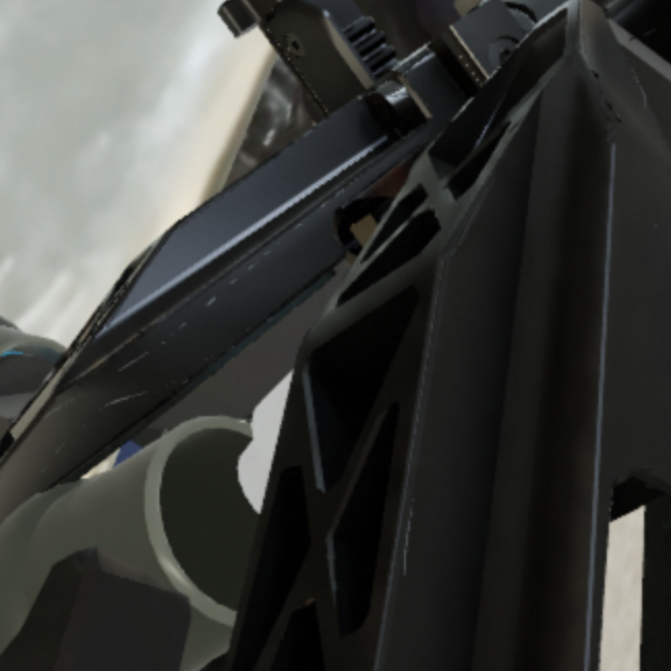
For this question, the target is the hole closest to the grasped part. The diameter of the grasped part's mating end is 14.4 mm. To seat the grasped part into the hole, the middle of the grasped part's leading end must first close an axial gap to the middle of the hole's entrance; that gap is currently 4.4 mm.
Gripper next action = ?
Swing the grasped part's tail end 11 degrees down in the image and 12 degrees towards the camera, pivoting on its leading end. Shift the grasped part 1.7 mm towards the camera. Then slide it straight in.

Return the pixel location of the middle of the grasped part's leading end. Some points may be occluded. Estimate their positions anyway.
(278, 490)

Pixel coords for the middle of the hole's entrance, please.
(239, 515)

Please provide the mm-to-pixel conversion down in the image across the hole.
10.5

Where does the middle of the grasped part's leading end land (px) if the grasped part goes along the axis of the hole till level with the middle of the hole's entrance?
(250, 507)

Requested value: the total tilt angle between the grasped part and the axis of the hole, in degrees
16 degrees
